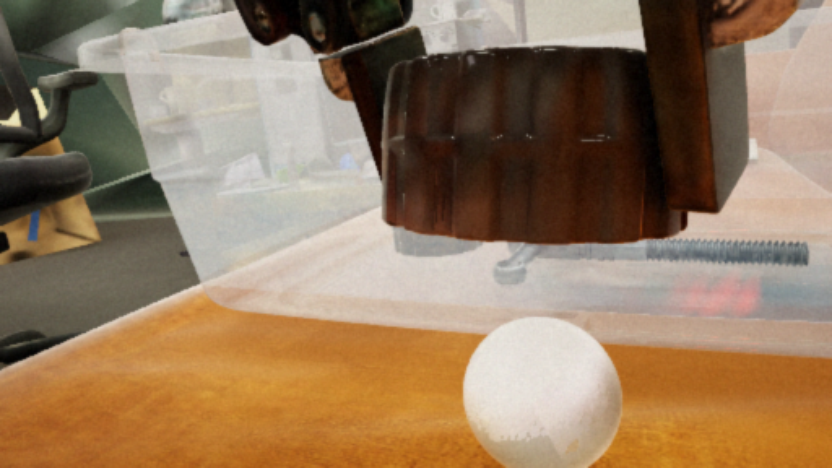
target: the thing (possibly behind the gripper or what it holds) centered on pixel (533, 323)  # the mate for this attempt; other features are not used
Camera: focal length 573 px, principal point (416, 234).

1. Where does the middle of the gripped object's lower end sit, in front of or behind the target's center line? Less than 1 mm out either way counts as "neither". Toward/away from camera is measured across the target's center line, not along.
in front
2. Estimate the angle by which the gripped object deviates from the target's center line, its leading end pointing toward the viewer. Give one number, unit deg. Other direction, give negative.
3.6
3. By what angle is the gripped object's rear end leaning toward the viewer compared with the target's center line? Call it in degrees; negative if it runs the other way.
-3.6
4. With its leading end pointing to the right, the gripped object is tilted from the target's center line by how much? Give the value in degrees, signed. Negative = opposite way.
-7.3
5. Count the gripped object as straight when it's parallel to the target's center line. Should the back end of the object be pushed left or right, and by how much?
Left, 7.3°
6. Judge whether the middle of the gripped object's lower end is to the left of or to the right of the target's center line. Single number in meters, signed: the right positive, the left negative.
0.000
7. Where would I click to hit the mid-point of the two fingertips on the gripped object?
(547, 205)
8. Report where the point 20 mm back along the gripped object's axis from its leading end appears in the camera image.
(530, 125)
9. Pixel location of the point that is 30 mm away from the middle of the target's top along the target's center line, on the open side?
(521, 195)
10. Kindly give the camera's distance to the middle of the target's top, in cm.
13.7 cm
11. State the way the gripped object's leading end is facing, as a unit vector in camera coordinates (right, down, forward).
[-0.01, 0.99, 0.15]
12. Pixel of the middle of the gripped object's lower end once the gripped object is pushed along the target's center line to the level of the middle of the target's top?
(536, 334)
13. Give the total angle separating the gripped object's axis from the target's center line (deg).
8.1°
